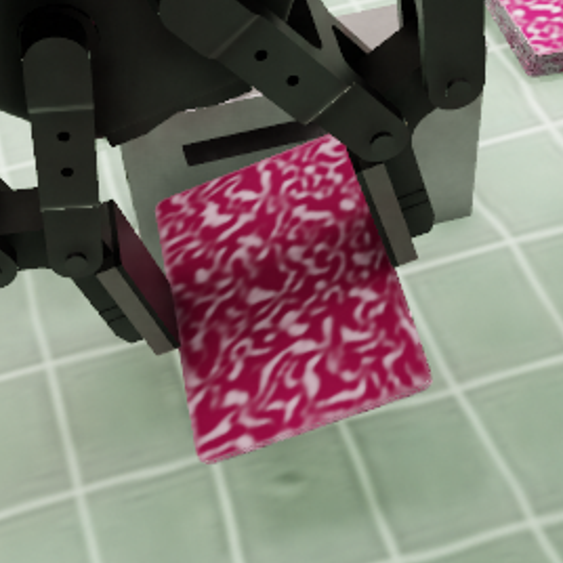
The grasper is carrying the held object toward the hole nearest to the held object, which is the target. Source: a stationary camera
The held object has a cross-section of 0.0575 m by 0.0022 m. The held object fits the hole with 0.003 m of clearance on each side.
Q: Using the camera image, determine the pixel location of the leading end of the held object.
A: [250, 165]

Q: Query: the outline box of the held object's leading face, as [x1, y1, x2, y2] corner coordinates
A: [157, 125, 345, 204]

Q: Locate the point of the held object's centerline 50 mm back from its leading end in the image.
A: [284, 300]

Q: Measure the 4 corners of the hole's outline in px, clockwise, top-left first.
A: [182, 145], [397, 97], [397, 120], [185, 167]

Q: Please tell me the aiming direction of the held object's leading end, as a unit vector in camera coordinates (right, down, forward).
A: [-0.17, -0.77, 0.62]

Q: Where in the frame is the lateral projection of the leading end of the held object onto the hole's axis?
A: [303, 160]

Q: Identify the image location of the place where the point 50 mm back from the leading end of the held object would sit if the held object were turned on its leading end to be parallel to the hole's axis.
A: [297, 293]

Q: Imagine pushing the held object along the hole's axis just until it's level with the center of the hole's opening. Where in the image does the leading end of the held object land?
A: [240, 137]

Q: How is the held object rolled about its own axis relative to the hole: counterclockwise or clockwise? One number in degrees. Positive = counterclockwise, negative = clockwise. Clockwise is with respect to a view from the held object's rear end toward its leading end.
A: +15

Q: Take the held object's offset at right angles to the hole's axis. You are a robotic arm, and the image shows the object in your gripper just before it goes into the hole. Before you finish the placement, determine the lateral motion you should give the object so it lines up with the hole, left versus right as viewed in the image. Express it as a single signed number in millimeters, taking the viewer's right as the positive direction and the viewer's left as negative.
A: +14.1 mm

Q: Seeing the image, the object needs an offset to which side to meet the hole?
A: The right

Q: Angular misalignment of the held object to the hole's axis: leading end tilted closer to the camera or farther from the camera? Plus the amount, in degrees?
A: Closer, 1°

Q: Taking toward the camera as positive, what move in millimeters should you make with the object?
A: -5.6 mm

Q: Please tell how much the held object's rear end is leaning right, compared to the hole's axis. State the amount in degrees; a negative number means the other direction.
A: -4

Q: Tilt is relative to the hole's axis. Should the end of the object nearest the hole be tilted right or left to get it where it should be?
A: left
